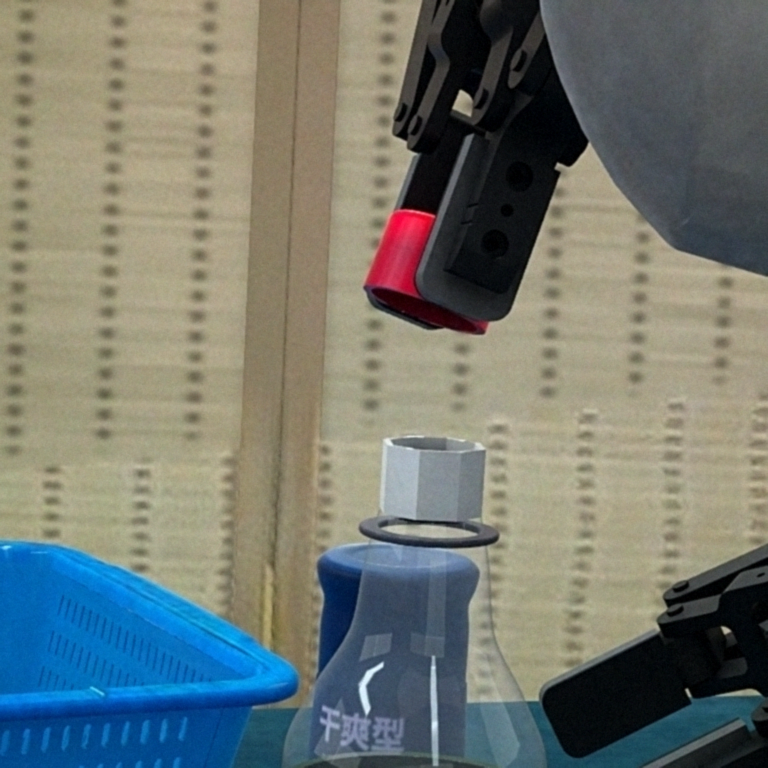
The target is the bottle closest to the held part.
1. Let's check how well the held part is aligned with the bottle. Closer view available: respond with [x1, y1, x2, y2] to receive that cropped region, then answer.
[300, 210, 580, 490]
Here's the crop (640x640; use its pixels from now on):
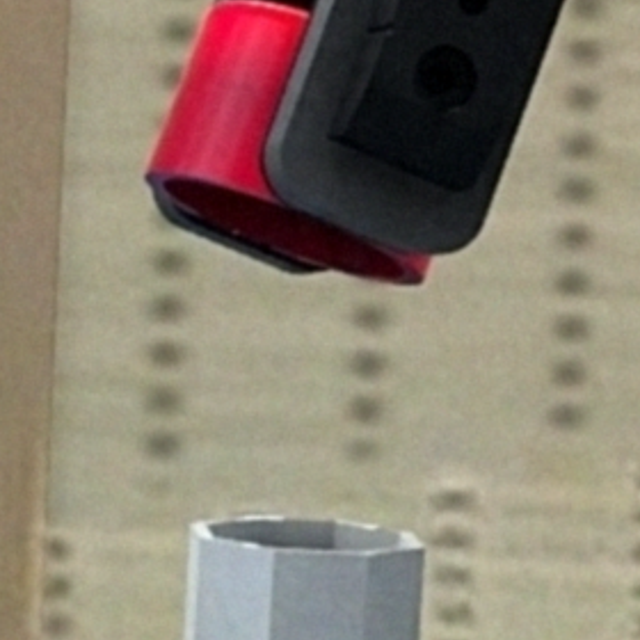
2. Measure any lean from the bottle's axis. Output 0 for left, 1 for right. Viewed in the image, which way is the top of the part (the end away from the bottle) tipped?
1
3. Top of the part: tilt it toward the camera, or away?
Toward
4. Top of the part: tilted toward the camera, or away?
Away
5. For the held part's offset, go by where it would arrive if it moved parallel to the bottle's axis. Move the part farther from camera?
Yes
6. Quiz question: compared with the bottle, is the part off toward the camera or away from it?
Toward it
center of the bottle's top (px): [307, 535]
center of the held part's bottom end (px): [283, 229]
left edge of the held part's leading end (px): [143, 177]
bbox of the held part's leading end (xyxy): [144, 171, 424, 285]
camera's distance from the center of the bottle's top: 55.1 cm
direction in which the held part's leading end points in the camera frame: [-0.35, 0.93, -0.12]
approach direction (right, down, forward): [-0.06, 0.99, 0.12]
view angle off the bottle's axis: 82°
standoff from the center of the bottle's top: 31.2 mm
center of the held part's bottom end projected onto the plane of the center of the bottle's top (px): [265, 537]
